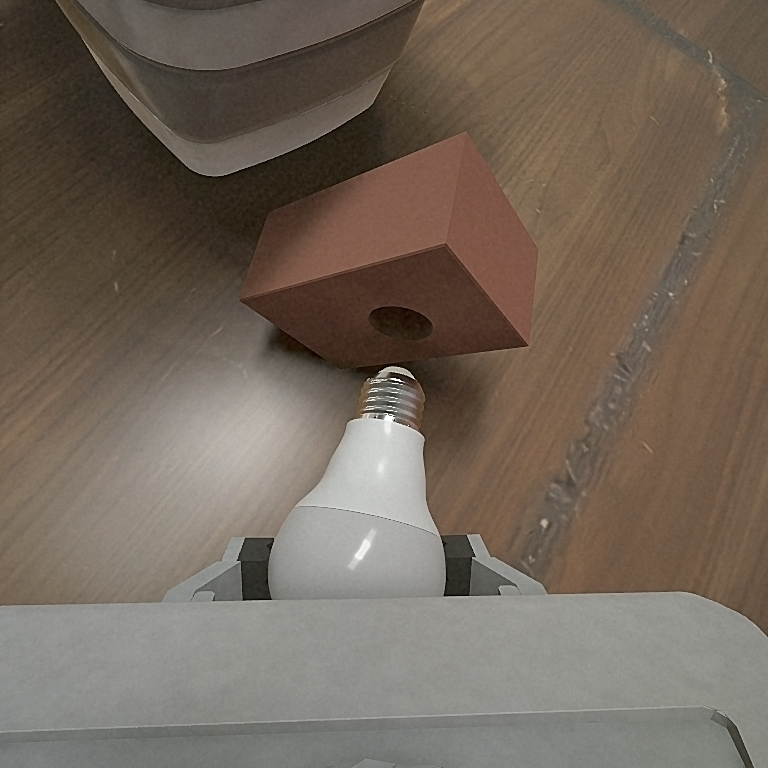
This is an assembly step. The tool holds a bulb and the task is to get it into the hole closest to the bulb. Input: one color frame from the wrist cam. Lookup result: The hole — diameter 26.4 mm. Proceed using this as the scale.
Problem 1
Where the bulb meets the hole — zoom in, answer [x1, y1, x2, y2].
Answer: [170, 270, 600, 700]
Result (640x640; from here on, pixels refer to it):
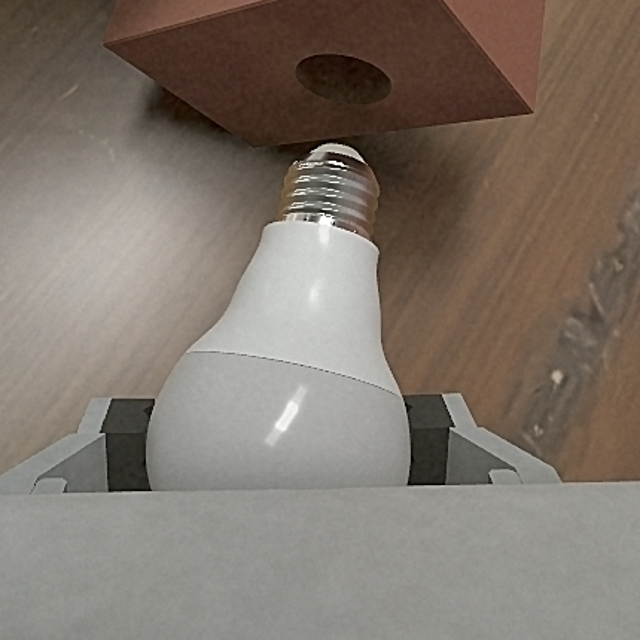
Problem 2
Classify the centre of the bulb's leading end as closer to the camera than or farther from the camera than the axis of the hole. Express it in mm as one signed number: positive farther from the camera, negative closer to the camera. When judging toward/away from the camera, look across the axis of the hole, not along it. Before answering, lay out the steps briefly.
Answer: Leading end at (340, 146), hole at (343, 80)
Gap along the axis ≈ 16.9 mm
Pushed straight in, it lands at (351, 91)
Its miss has a component of 9.6 px farther from the camera
Scale that way ≈ 1.74 px/mm
Offset = 9.6 / 1.74 = 5.5 mm
=> 5.5
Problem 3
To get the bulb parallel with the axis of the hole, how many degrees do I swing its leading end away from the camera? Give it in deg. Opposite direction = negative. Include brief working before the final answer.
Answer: If it were straight, the bulb would be seen about 66° from end-on
It's seen about 65° from end-on
Its back end leans 66 - 65 = 1° closer to the camera, so its leading end points farther from the camera
=> -1
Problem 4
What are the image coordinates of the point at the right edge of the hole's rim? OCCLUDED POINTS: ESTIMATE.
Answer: (391, 90)
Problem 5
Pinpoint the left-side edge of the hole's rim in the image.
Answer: (295, 70)
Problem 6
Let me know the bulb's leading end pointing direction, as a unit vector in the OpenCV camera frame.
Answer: [0.19, -0.90, 0.40]
